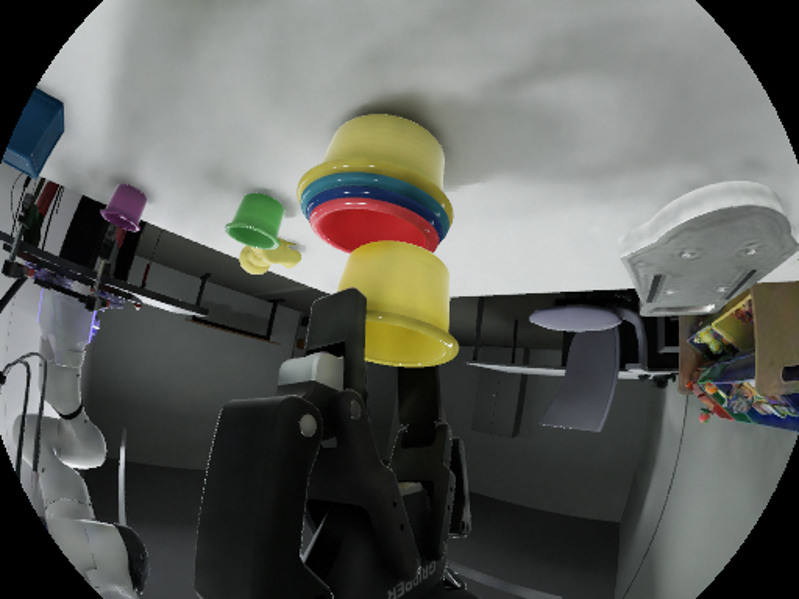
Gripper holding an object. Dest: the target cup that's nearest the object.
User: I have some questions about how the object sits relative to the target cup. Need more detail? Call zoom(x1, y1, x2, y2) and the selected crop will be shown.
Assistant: zoom(230, 140, 540, 450)
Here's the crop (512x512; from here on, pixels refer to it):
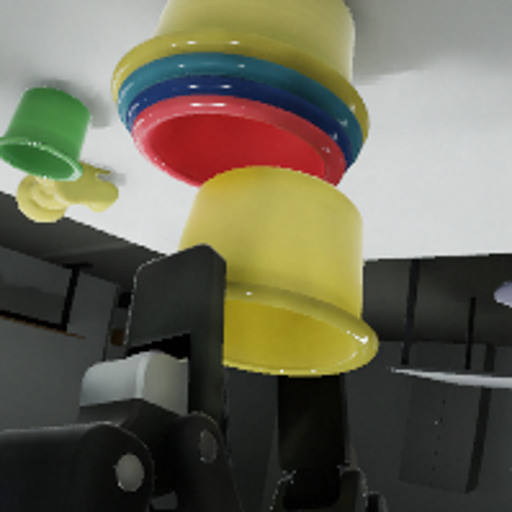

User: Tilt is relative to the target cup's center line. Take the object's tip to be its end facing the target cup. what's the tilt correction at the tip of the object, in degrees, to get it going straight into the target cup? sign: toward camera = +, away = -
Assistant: +13.9°

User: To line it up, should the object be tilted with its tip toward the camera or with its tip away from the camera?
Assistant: Tilt it 13.9° with its tip toward the camera.
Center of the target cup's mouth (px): (236, 163)
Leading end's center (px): (278, 216)
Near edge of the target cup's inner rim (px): (239, 118)
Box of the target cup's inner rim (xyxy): [148, 115, 325, 198]
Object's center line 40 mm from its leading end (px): (256, 340)
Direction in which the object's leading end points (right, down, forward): [0.15, -0.87, 0.46]
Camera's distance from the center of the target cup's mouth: 15.4 cm
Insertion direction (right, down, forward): [0.16, -0.96, 0.23]
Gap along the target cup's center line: 15.2 mm
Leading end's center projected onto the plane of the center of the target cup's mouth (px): (286, 171)
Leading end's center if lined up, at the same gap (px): (226, 207)
